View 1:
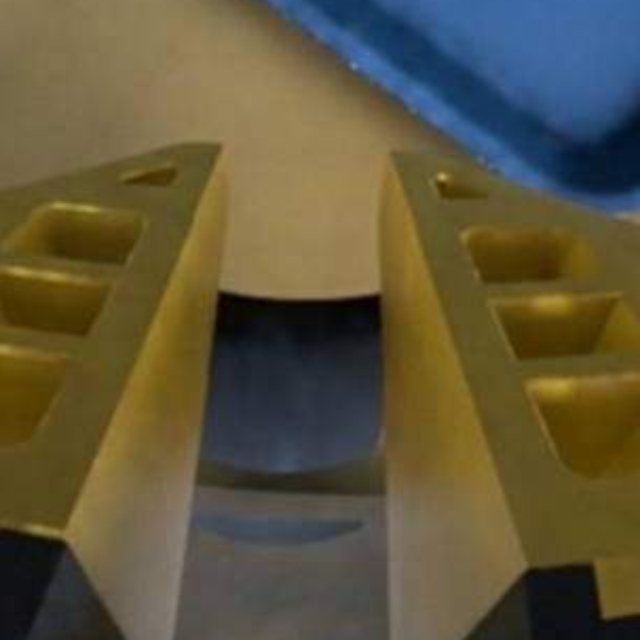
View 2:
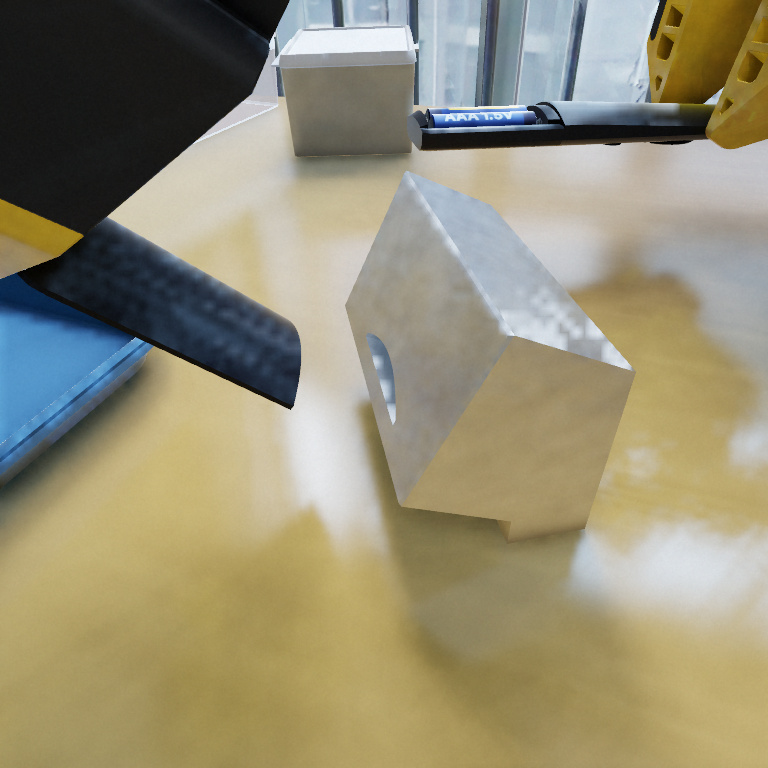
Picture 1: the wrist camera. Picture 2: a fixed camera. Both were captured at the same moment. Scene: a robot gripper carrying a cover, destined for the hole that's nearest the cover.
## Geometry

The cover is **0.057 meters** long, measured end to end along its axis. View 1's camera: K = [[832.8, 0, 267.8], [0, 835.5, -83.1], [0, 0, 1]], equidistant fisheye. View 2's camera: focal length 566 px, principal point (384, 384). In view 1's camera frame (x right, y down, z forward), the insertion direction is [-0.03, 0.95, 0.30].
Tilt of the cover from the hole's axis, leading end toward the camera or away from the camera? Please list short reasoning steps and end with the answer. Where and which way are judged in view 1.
Leading end at (269, 456)
50 mm back along its center line: (278, 327)
If it were straight, that would be at (280, 248)
The difference has a component of 68.7 px toward the camera
At about 5.01 px/mm, that's 68.7 / 5.01 = 13.7 mm
Its rear end leans asin(13.7 / 50) = 16° that way, so its leading end points away from the camera
=> Away
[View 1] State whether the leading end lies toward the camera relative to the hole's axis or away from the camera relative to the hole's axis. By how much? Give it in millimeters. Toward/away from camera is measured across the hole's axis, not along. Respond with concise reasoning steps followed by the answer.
View 1: leading end at (269, 456), hole at (267, 530)
View 2: leading end at (293, 352), hole at (383, 366)
Let g be the gap along the axis, d the offset away from view 1's camera, and s the offset to the right in view 1
s ≈ -0.3 mm
In view 1 it looks 13.7 mm out along the axis: 0.51 g + 0.86 d = 13.7
In view 2 it looks 22.0 mm out along the axis: 0.92 g + 0.2 d + 0.34 s = 22.0
Solving: g = 23.6 mm, d = 1.9 mm
=> Away, 1.9 mm
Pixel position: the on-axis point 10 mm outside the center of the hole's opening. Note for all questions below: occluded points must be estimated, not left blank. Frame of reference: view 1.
(268, 505)
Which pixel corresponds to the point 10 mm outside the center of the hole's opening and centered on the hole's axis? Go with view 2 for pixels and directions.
(347, 357)
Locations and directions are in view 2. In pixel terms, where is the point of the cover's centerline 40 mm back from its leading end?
(131, 266)
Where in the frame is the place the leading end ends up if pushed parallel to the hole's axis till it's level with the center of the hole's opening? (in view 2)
(380, 373)
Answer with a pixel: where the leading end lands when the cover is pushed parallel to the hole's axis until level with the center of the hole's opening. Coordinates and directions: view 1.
(266, 522)
